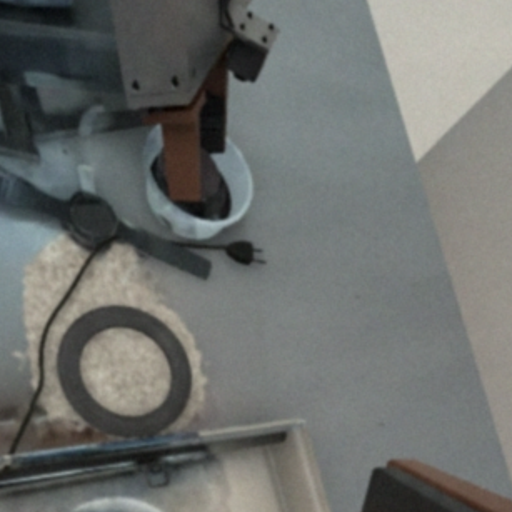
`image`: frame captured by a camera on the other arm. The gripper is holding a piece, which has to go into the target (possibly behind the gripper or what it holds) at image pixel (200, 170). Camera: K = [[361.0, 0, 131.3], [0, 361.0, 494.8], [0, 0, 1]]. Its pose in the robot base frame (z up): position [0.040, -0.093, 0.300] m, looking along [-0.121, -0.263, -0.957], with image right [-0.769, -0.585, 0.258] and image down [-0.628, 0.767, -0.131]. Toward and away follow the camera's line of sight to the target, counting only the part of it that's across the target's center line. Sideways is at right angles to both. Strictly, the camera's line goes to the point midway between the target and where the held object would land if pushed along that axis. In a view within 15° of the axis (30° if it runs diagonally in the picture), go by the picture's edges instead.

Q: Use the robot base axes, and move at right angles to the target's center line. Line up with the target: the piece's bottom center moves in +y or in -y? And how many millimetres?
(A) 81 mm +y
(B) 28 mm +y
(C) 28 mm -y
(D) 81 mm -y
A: C
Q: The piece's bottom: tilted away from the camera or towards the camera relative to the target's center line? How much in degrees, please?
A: 4 degrees towards
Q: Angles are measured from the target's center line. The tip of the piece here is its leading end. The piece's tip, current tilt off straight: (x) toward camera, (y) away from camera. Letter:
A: x
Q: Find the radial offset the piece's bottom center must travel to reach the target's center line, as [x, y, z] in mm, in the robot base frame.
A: [-1.5, -28.1, 0.0]
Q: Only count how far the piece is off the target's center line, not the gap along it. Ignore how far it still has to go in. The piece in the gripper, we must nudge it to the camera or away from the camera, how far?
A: Away from the camera, 27 mm.
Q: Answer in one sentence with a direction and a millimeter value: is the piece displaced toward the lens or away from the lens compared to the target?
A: It is displaced 27 mm toward the lens.
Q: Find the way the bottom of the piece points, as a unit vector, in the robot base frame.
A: [-0.02, 0.06, -1.00]
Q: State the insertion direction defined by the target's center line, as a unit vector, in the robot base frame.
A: [0.00, 0.00, -1.00]
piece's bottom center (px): (188, 172)
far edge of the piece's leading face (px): (197, 151)
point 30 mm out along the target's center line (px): (215, 136)
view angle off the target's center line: 54 degrees
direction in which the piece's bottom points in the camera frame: [-0.28, 0.19, 0.94]
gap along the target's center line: 13 mm
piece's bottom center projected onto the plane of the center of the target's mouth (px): (183, 185)
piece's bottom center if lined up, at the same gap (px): (206, 157)
